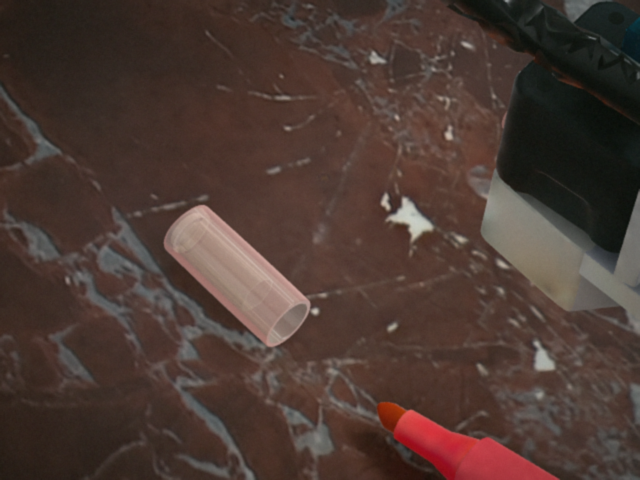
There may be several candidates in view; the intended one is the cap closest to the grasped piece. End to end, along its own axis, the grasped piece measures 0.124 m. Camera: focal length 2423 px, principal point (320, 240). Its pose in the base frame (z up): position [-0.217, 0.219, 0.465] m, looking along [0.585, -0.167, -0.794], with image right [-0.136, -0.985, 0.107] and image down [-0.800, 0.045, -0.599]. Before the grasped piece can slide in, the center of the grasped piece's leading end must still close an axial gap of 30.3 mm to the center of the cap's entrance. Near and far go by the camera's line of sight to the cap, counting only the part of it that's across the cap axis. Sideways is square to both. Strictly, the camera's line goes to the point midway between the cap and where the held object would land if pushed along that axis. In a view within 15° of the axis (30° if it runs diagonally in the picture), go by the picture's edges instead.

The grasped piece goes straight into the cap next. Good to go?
No. Tilt the grasped piece's rear end 11° down in the image and 5° away from the camera, pivoting on its leading end. Then push it straight in.
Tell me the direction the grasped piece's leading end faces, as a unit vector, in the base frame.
[0.72, 0.67, -0.16]
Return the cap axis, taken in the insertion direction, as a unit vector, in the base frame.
[0.81, 0.59, 0.00]
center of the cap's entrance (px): (288, 323)
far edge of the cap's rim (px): (294, 329)
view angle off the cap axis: 69°
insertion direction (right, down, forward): [-0.69, -0.62, 0.38]
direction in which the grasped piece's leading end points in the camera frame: [-0.78, -0.45, 0.44]
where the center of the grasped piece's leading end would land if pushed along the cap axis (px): (287, 324)
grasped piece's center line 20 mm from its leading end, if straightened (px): (441, 467)
